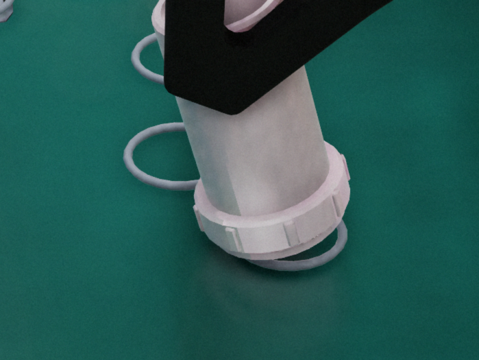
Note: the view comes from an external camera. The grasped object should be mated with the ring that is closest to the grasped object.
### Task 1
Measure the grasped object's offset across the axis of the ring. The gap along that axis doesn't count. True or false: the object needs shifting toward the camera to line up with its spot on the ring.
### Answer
False
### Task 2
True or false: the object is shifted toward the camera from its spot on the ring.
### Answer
True
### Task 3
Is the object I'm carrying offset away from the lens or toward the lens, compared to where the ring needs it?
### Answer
It's offset toward the lens.
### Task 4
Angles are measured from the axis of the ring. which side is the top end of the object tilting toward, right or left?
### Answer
left
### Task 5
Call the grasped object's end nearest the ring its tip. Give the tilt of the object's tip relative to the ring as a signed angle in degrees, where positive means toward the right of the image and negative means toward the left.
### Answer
+15°
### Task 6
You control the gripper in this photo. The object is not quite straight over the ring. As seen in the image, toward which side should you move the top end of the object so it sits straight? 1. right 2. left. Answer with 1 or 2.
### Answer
1
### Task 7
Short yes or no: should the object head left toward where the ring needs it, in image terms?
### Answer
No
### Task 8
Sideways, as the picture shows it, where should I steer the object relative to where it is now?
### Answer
Further right
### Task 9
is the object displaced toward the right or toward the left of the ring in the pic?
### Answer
toward the left
